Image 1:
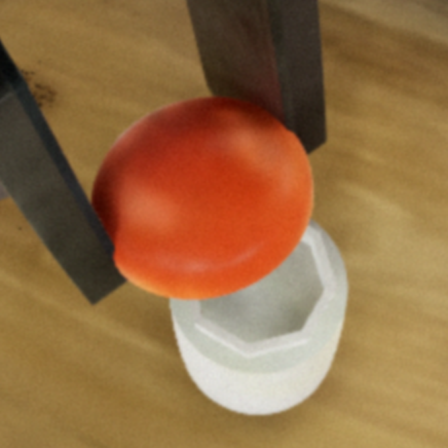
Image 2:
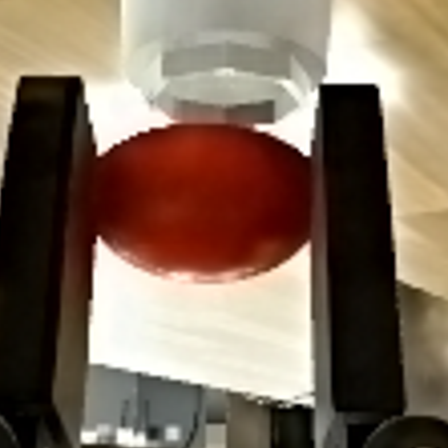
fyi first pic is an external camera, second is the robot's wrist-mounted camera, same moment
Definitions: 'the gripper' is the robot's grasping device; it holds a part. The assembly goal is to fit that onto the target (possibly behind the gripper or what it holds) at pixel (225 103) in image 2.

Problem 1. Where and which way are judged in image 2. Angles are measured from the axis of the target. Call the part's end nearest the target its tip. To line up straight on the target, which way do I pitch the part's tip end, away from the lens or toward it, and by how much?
Toward the lens, 14°

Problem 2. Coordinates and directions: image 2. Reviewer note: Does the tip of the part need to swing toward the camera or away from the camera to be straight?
The tip needs to swing 14° toward the camera.

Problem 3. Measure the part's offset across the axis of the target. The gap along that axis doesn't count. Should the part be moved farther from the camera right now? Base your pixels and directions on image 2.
Yes

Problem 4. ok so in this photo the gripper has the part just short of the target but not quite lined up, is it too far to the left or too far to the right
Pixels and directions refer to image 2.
too far to the left
